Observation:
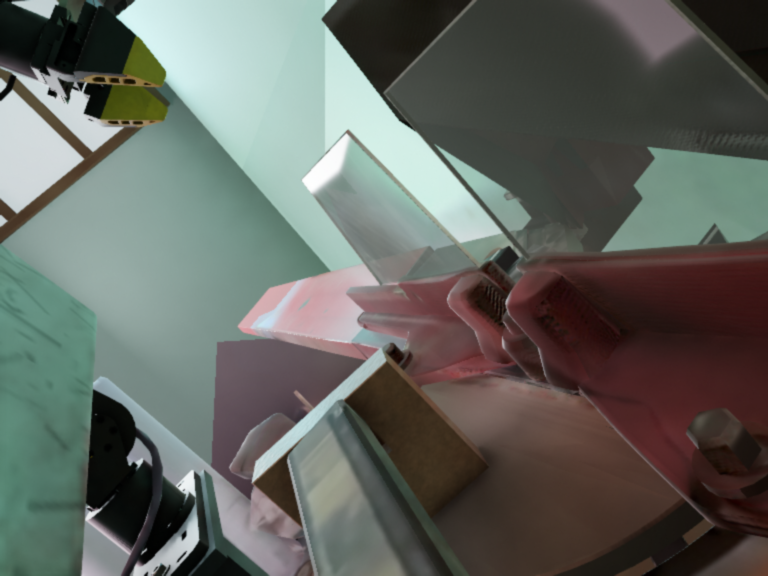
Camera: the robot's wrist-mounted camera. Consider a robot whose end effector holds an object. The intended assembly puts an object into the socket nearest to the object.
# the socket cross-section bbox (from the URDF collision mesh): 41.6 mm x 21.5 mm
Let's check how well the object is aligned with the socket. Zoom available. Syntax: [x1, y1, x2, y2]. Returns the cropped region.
[110, 246, 440, 576]
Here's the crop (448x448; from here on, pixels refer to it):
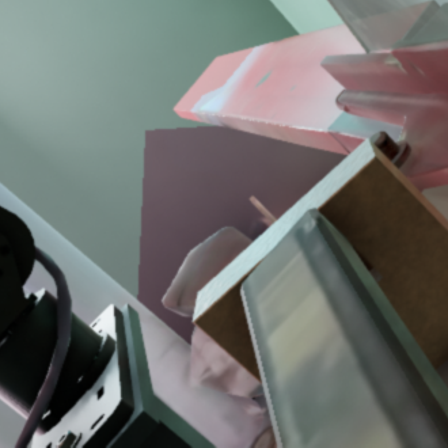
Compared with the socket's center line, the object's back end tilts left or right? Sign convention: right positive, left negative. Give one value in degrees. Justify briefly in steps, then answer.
Leading end at (292, 262)
50 mm back along its center line: (334, 324)
If it were straight, that would be at (296, 347)
The difference has a component of 39.4 px right
At about 3.81 px/mm, that's 39.4 / 3.81 = 10.3 mm
Its back end leans asin(10.3 / 50) = 12° that way, so its leading end points left
Answer: +12
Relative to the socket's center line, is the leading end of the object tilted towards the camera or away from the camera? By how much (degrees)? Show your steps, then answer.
Leading end at (292, 262)
50 mm back along its center line: (334, 324)
If it were straight, that would be at (296, 347)
The difference has a component of 15.4 px towards the camera
At about 3.45 px/mm, that's 15.4 / 3.45 = 4.5 mm
Its back end leans asin(4.5 / 50) = 5° that way, so its leading end points away from the camera
Answer: 5° away
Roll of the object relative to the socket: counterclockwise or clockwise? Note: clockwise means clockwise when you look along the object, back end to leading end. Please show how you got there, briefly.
Across its leading end, its midline runs from (254, 305) to (329, 220)
Matched to the socket, that would run from (252, 304) to (330, 221)
So it's rolled about 2° counterclockwise
Answer: counterclockwise
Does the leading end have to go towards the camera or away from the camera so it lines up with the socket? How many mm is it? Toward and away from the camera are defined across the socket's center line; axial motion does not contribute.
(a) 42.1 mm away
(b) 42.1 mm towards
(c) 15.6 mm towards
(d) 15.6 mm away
d
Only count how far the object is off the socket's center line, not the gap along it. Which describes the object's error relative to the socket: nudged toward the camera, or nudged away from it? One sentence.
It's nudged toward the camera.
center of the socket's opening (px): (317, 296)
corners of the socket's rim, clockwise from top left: (250, 317), (341, 234), (384, 276), (294, 357)
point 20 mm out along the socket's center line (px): (321, 328)
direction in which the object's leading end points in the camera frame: [-0.32, -0.08, 0.94]
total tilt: 13°
